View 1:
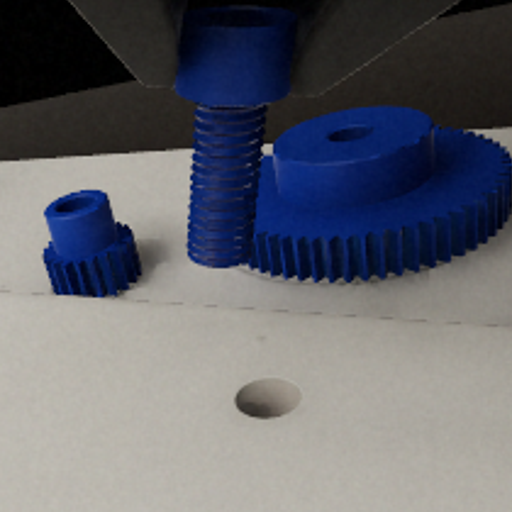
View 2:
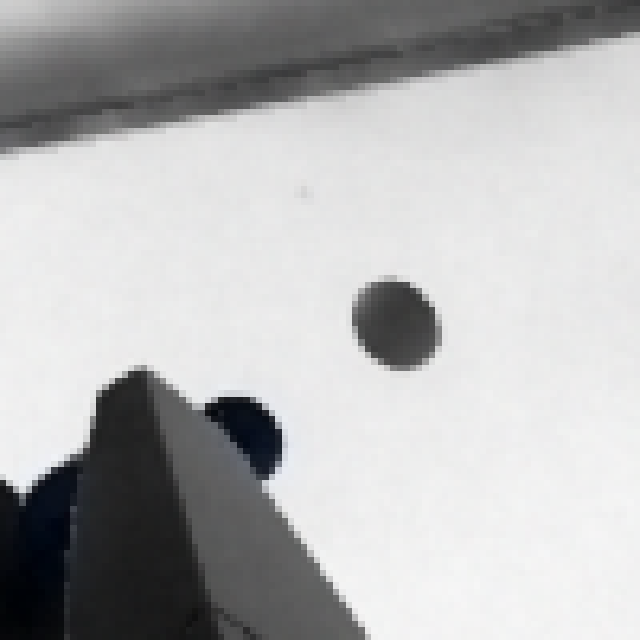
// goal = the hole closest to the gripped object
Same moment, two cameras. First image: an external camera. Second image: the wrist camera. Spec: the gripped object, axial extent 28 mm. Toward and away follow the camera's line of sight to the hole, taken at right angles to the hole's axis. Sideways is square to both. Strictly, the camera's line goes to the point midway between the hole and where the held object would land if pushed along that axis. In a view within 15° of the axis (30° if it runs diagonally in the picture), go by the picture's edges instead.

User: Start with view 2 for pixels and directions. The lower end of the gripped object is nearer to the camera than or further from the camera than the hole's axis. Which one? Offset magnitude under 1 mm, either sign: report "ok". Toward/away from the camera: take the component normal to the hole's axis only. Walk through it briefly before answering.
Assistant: View 2: leading end at (239, 439), hole at (394, 324)
View 1: leading end at (218, 253), hole at (267, 396)
Let g be the gap along the axis, d the offset away from view 2's camera, and s the offset downward in view 2
s ≈ -0.1 mm
In view 2 it looks 16.2 mm out along the axis: 0.58 g + 0.82 d = 16.2
In view 1 it looks 18.7 mm out along the axis: 0.79 g - 0.01 d - 0.62 s = 18.7
Solving: g = 23.6 mm, d = 3.0 mm
=> further
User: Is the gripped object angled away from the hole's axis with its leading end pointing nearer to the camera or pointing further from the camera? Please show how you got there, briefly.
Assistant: If it were straight, the gripped object would be seen about 41° from end-on
It's seen about 27° from end-on
Its tail end leans 41 - 27 = 14° nearer to the camera, so its leading end points further from the camera
=> further
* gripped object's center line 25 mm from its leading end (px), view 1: (235, 47)
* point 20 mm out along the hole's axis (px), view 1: (247, 275)
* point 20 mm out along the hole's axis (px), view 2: (285, 406)
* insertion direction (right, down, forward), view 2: [0.51, -0.15, 0.85]
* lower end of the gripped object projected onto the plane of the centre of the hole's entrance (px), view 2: (373, 339)
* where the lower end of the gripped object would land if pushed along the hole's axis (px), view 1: (246, 399)
